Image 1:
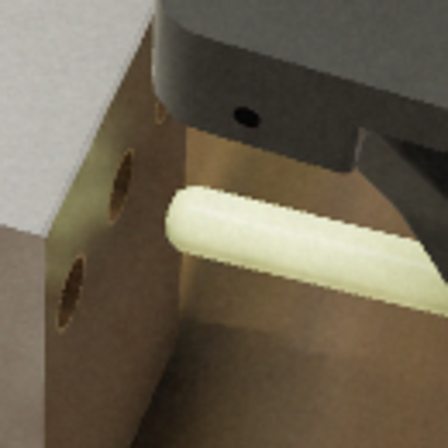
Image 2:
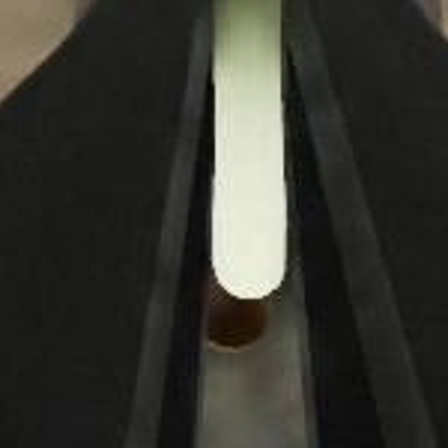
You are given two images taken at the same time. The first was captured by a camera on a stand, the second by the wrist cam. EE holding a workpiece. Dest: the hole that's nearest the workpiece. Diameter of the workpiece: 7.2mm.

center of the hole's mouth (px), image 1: (121, 186)
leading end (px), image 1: (170, 214)
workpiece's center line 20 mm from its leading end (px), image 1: (346, 257)
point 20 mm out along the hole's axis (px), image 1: (294, 236)
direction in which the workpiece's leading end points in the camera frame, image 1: [-0.92, -0.19, 0.35]
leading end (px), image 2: (249, 274)
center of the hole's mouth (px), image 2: (232, 310)
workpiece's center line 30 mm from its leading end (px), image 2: (247, 87)
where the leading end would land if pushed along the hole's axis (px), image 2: (249, 312)
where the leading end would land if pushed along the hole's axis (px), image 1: (115, 198)

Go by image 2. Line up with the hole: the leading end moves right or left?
left

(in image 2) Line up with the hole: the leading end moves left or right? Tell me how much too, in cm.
left, 0.18 cm

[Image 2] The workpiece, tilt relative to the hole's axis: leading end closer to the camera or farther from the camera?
farther

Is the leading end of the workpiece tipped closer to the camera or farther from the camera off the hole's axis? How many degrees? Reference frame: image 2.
farther, 4°

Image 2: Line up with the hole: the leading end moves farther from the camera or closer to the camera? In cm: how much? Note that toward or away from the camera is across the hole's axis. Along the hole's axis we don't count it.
farther, 0.02 cm
